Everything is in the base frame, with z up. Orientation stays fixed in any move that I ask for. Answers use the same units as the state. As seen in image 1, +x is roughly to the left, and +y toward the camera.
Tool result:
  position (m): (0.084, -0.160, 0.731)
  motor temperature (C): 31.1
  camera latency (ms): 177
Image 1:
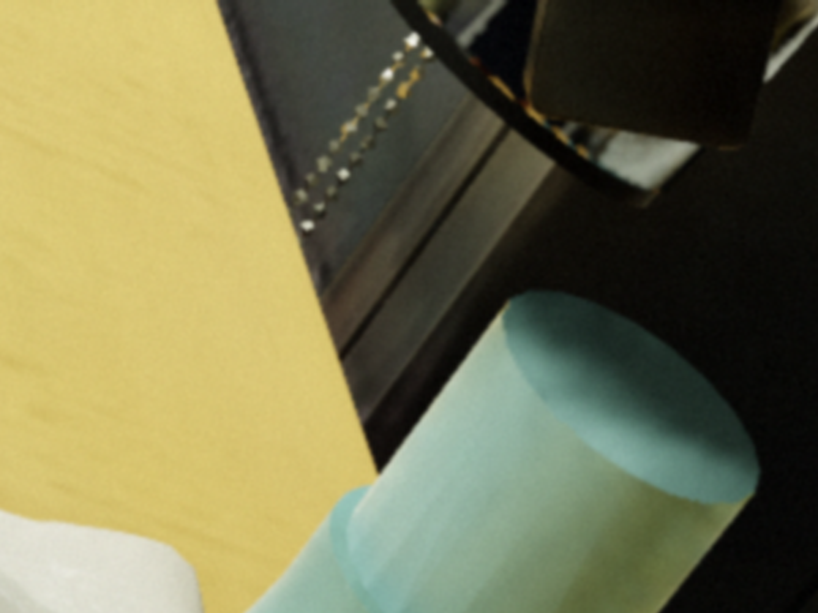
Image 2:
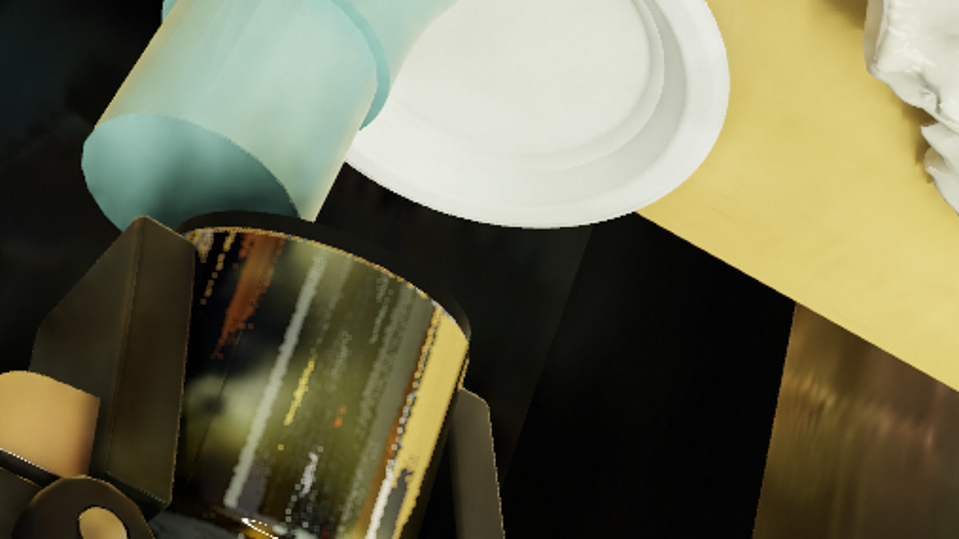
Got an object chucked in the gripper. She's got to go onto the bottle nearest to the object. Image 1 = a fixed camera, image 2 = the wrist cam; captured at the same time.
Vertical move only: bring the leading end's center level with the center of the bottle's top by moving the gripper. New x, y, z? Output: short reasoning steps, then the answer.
Now at (0.084, -0.160, 0.731)
Move by (0.000, 0.000, -0.018)
x: 0.084 + 0.000 = 0.084
y: -0.160 + 0.000 = -0.160
z: 0.731 - 0.018 = 0.713
Final answer: (0.084, -0.160, 0.713)
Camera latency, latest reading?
177 ms
